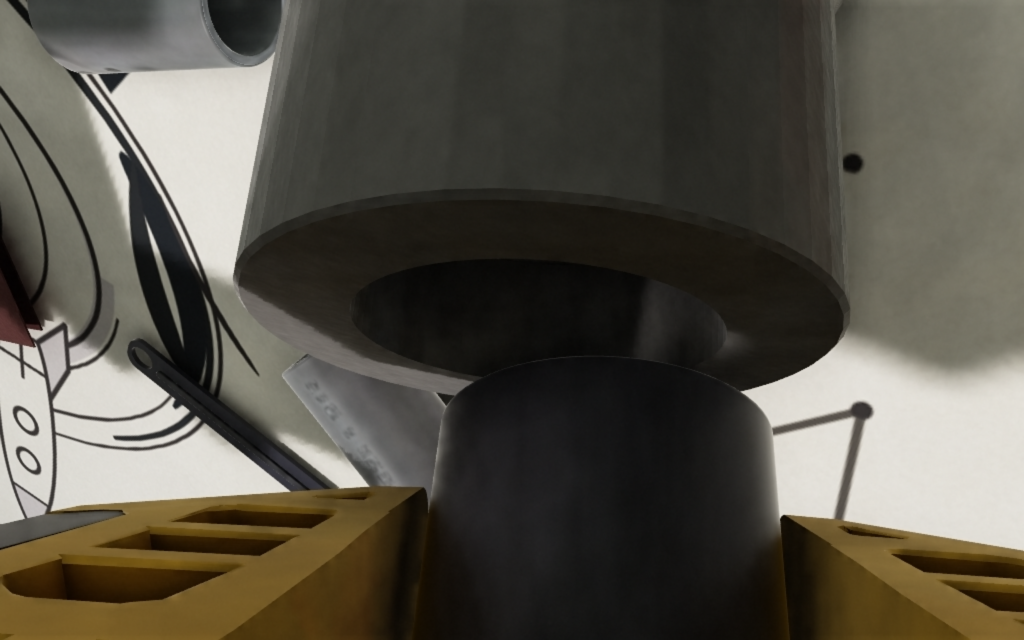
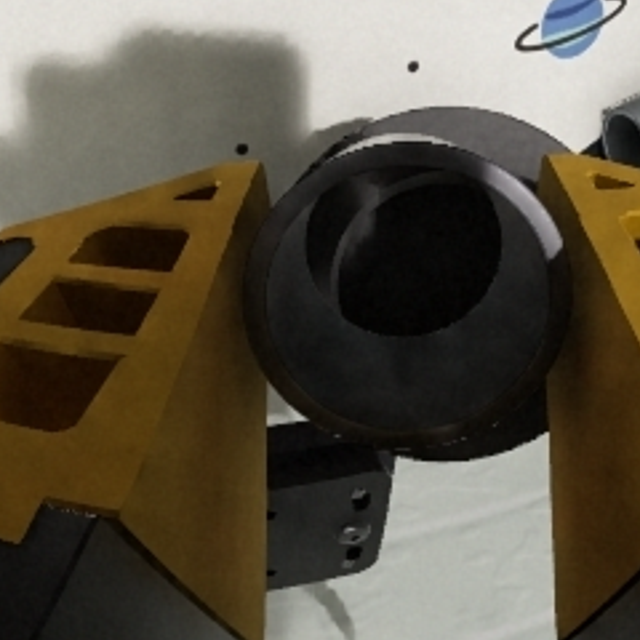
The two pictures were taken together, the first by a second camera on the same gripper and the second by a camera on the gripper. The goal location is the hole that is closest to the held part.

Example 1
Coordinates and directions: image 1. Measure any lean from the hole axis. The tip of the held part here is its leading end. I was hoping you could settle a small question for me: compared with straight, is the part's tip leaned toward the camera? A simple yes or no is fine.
No
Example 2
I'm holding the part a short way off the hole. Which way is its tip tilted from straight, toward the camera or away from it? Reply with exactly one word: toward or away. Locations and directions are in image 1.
away
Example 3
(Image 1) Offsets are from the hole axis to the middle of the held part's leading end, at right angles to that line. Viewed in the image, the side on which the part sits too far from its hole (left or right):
Right
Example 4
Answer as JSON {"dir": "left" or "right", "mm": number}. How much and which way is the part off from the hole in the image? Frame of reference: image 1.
{"dir": "right", "mm": 8}
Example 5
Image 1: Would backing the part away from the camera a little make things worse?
Yes
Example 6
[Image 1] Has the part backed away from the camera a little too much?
Yes
